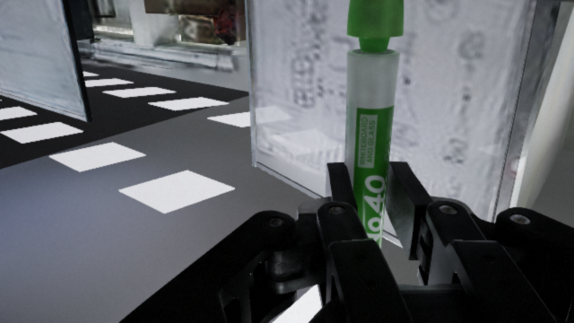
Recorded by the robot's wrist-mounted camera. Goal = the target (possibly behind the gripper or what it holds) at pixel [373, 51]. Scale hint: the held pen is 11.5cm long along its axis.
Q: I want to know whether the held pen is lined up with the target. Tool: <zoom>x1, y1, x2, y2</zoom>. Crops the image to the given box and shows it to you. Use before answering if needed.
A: <zoom>310, 30, 420, 140</zoom>
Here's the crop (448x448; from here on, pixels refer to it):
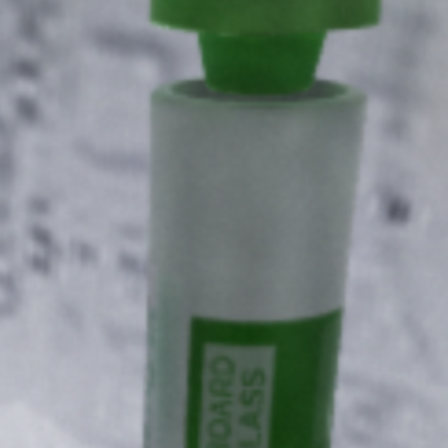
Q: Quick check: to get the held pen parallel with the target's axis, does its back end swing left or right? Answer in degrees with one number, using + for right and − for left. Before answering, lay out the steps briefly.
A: Leading end at (258, 88)
20 mm back along its center line: (243, 313)
If it were straight, that would be at (244, 313)
The difference has a component of 0.3 px left
At about 11.3 px/mm, that's 0.3 / 11.3 = 0.0 mm
Its back end leans asin(0.0 / 20) = 0° that way
Final answer: 0
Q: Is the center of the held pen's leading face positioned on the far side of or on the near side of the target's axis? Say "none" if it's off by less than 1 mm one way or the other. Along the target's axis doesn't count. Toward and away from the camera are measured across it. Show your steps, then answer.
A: Leading end at (258, 88), target at (258, 89)
Gap along the axis ≈ 0.4 mm
Pushed straight on, it lands at (258, 83)
Its miss has a component of 5.9 px to the far side
Scale that way ≈ 1.74 px/mm
Offset = 5.9 / 1.74 = 3.4 mm
Final answer: Far side
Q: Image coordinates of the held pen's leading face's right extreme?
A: (368, 89)
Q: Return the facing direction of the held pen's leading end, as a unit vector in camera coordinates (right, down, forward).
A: [-0.02, -0.92, -0.39]
